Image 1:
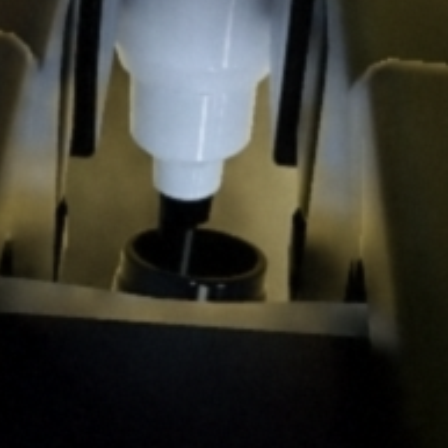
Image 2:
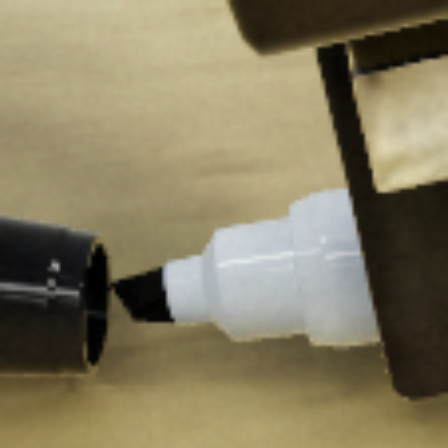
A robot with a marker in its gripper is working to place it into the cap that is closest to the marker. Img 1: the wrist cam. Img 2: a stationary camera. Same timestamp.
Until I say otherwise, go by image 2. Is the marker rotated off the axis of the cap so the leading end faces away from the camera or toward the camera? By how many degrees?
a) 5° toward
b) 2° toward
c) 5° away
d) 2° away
c
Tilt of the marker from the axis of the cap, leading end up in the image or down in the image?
Down
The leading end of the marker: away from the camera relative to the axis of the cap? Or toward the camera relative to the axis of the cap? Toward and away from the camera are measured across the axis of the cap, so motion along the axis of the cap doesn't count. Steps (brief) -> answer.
Image 2: leading end at (111, 297), cap at (97, 305)
Image 1: leading end at (174, 238), cap at (196, 251)
Let g be the gap along the axis, d the offset away from image 2's camera, and s the offset downward in image 2
s ≈ -1.0 mm
In image 2 it looks 1.4 mm out along the axis: 0.98 g + 0.19 d = 1.4
In image 1 it looks -2.4 mm across the axis (right is positive): -0.86 d + 0.51 s = -2.4
Solving: g = 1.0 mm, d = 2.2 mm
Answer: Away
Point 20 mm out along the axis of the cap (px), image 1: (221, 63)
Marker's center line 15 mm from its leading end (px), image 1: (183, 110)
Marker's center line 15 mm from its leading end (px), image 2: (248, 277)
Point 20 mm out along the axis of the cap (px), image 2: (286, 322)
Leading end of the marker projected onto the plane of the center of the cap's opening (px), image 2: (101, 296)
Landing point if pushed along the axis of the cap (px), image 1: (172, 247)
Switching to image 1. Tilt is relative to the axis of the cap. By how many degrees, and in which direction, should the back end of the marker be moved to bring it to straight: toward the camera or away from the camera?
14°, away from the camera
